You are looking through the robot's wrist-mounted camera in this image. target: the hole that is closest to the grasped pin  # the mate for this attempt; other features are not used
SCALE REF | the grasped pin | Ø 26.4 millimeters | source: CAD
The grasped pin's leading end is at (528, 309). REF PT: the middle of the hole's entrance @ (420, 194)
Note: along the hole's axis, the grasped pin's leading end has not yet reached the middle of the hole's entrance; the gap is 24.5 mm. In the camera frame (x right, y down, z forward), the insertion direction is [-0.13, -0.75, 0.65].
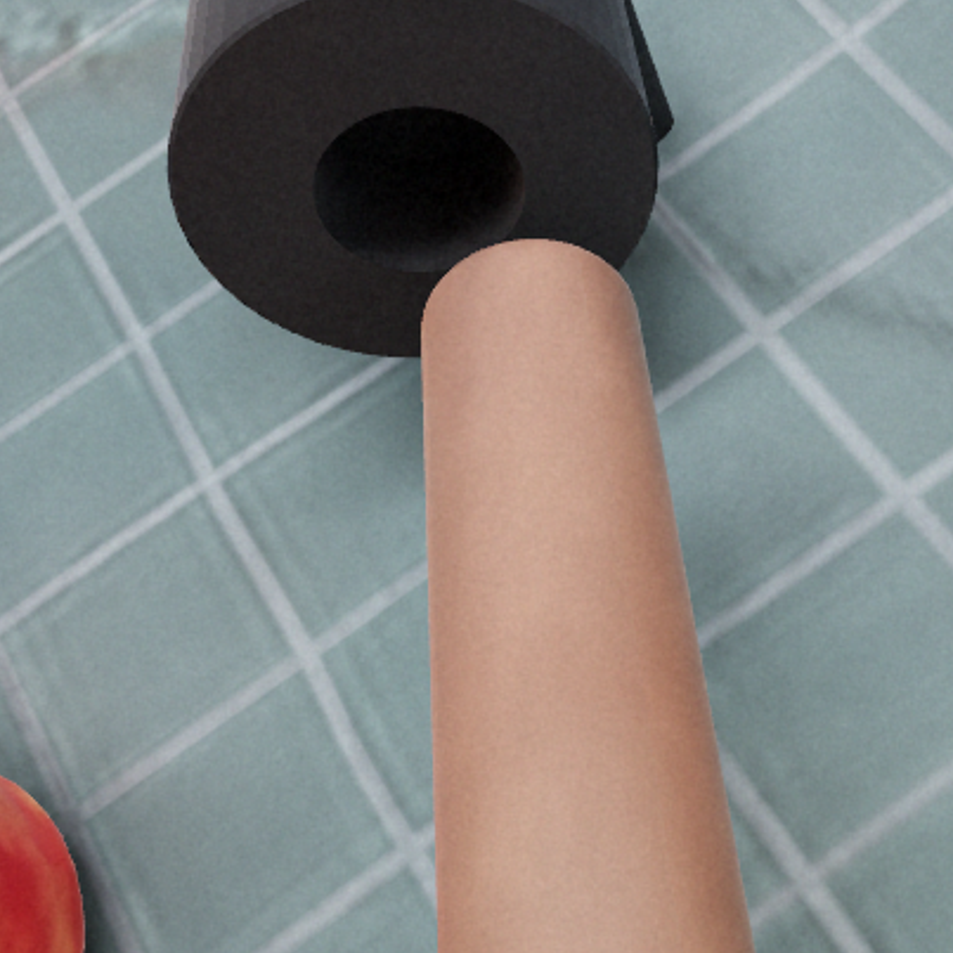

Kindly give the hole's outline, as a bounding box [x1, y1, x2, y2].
[313, 107, 524, 271]

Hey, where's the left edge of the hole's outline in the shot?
(313, 201)

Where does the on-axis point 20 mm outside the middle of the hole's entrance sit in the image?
(425, 296)

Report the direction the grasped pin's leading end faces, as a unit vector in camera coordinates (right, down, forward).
[-0.12, -0.73, 0.68]

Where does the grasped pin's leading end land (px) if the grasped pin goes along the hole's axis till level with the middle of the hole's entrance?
(513, 182)

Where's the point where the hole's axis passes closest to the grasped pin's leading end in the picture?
(426, 322)

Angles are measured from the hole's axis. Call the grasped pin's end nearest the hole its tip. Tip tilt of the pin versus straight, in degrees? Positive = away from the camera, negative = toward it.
+2°

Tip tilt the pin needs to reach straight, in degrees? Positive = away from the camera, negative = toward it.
-2°

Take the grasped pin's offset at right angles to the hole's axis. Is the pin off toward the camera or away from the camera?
toward the camera

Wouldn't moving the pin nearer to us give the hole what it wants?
No
